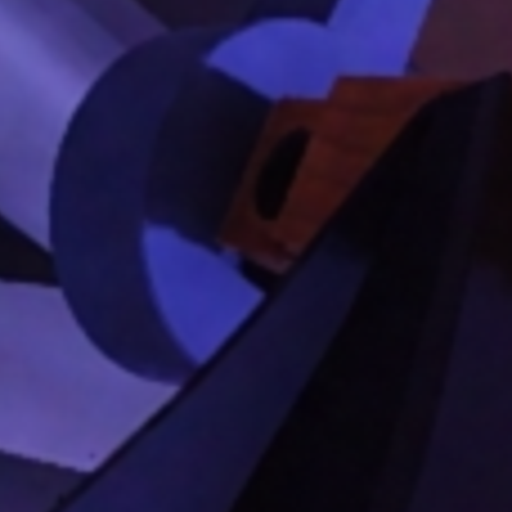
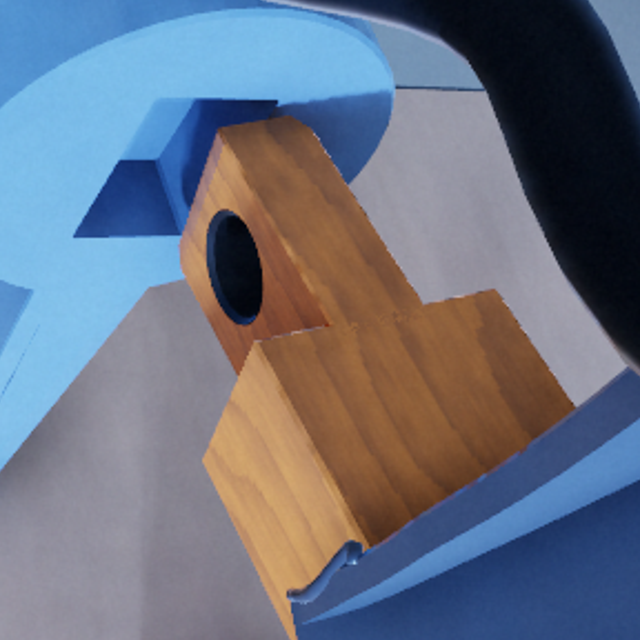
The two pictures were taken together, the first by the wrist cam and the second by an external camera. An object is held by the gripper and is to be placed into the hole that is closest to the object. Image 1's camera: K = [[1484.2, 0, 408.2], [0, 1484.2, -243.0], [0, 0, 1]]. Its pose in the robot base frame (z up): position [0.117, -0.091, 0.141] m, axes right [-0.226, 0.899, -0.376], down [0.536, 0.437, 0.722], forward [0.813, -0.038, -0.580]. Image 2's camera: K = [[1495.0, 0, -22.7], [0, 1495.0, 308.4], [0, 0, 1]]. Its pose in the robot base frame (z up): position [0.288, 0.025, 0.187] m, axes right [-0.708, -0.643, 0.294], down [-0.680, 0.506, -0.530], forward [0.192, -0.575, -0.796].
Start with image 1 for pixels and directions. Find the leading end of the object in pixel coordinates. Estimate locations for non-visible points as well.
(270, 182)
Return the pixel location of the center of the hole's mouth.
(295, 202)
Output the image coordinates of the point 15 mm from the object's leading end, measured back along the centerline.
(333, 192)
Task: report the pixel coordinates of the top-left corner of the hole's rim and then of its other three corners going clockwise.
(298, 95), (364, 152), (291, 314), (218, 258)
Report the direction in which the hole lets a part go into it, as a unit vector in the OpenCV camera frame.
[-0.69, 0.20, 0.69]
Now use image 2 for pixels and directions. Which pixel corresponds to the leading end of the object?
(232, 181)
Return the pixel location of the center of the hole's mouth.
(171, 172)
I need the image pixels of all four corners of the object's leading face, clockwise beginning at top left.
(214, 124), (295, 110), (247, 232), (173, 247)
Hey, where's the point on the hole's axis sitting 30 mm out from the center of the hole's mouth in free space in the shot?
(260, 422)
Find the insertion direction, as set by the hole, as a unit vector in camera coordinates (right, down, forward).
[-0.22, -0.85, 0.48]
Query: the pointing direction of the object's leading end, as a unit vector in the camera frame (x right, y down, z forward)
[-0.32, -0.77, 0.56]
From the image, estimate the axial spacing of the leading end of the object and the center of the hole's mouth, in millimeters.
1.9 mm
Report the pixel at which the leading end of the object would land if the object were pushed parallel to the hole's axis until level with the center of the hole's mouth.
(226, 167)
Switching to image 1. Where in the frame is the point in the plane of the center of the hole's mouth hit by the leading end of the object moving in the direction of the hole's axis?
(261, 182)
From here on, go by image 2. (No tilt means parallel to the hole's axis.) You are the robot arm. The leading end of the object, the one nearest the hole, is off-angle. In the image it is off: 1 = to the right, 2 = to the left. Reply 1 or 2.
2
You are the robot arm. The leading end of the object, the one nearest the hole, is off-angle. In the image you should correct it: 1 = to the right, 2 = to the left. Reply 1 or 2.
1
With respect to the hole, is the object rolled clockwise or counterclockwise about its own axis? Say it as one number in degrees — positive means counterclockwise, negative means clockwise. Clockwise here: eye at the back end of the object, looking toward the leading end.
9
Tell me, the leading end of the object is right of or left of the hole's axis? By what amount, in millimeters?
Right, 5.6 mm
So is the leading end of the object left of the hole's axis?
No
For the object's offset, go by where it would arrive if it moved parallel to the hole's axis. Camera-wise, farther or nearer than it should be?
Farther
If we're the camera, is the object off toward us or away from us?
away from us
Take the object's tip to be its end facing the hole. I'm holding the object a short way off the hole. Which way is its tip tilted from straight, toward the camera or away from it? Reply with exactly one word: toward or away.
away
